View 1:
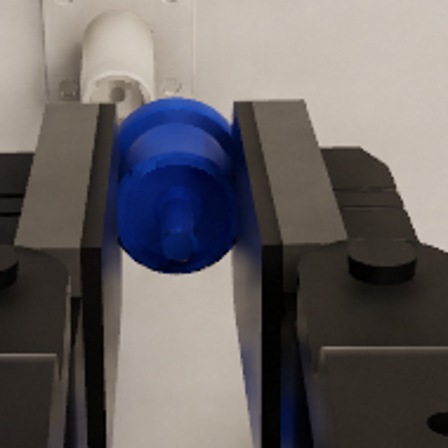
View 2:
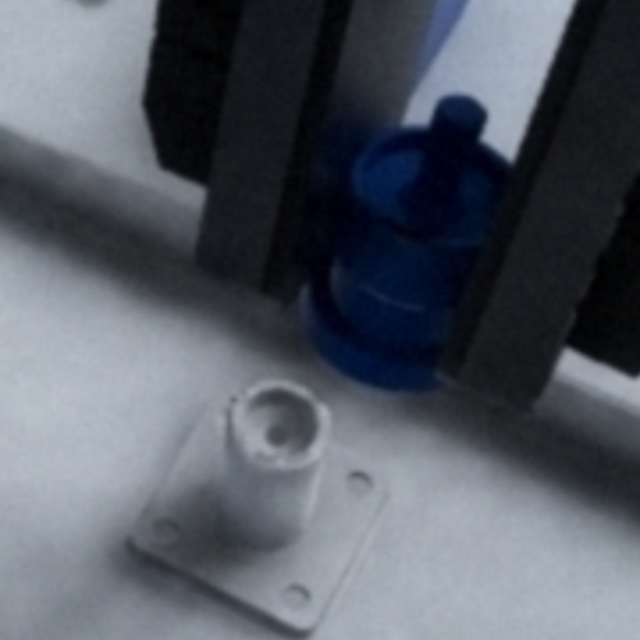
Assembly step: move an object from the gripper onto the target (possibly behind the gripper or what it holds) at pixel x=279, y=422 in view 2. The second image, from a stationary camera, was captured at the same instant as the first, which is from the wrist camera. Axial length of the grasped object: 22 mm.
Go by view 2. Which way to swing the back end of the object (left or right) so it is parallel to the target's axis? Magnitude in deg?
left, 2 degrees
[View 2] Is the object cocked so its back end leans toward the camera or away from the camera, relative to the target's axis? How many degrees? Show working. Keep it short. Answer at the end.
If it were straight, the object would be seen about 33° from end-on
It's seen about 44° from end-on
Its back end leans 44 - 33 = 11° away from the camera, so its leading end points toward the camera
Answer: away, 11 degrees
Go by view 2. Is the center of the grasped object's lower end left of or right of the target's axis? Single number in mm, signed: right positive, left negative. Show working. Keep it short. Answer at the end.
Leading end at (392, 325), target at (279, 422)
Gap along the axis ≈ 15.8 mm
Pushed straight on, it lands at (362, 430)
Its miss has a component of 82.8 px right
Scale that way ≈ 12.69 px/mm
Offset = 82.8 / 12.69 = 6.5 mm
Answer: +6.5
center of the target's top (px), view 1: (117, 104)
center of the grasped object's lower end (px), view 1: (175, 158)
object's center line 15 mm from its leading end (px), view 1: (177, 217)
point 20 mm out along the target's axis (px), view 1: (116, 204)
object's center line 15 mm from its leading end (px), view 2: (439, 180)
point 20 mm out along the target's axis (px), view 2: (308, 285)
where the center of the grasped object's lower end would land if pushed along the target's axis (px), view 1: (171, 83)
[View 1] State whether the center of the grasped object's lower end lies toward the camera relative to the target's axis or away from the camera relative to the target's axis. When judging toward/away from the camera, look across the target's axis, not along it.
toward
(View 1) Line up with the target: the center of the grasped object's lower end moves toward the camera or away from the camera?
away
